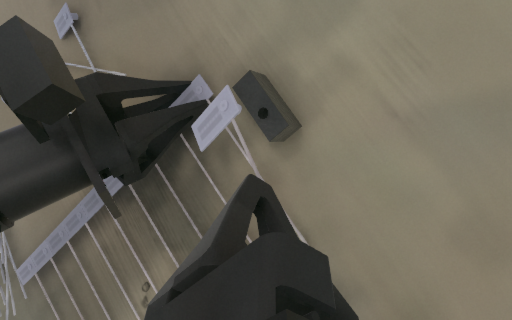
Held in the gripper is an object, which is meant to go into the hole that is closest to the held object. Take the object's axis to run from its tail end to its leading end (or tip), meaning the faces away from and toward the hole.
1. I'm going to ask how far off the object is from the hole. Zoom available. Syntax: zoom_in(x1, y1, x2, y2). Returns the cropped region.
zoom_in(190, 60, 290, 160)
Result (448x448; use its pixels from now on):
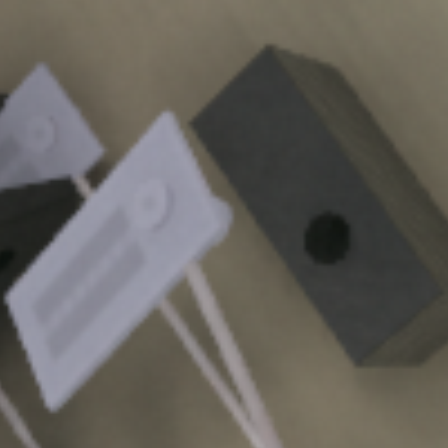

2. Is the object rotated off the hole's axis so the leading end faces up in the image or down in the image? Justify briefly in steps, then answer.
Leading end at [215, 221]
10 mm back along its center line: [160, 206]
If it were straight, that would be at [175, 216]
The difference has a component of 8.0 px up in the image
At about 7.83 px/mm, that's 8.0 / 7.83 = 1.0 mm
Its tail end leans asin(1.0 / 10) = 6° that way, so its leading end points down in the image
Answer: Down

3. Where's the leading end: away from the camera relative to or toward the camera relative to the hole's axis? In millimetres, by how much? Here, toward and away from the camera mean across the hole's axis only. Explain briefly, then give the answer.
Leading end at [215, 221], hole at [327, 238]
Gap along the axis ≈ 33.2 mm
Pushed straight in, it lands at [328, 236]
Its miss has a component of 0.6 px toward the camera
Scale that way ≈ 5.82 px/mm
Offset = 0.6 / 5.82 = 0.1 mm
Answer: Toward, 0.1 mm

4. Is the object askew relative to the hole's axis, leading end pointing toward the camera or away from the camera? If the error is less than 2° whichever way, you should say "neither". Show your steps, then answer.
If it were straight, the object would be seen about 32° from end-on
It's seen about 47° from end-on
Its tail end leans 47 - 32 = 15° away from the camera, so its leading end points toward the camera
Answer: Toward

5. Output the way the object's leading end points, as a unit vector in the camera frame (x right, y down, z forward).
[0.67, 0.09, 0.73]
